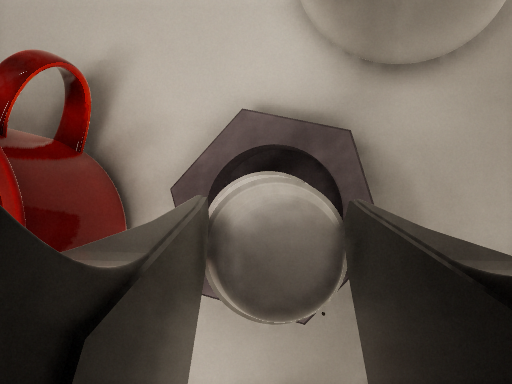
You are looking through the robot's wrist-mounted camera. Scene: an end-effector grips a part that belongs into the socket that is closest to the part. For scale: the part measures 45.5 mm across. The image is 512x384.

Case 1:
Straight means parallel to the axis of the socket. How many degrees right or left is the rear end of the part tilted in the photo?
13.8° right.

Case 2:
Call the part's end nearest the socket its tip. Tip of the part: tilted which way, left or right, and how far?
13.8° to the left

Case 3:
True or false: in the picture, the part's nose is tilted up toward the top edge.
True

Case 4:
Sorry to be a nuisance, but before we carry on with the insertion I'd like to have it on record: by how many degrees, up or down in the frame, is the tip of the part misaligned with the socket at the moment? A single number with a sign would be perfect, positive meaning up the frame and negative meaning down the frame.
+2.5°

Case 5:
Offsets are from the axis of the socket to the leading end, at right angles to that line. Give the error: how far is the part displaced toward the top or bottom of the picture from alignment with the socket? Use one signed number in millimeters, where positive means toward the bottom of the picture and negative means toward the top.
+8.4 mm
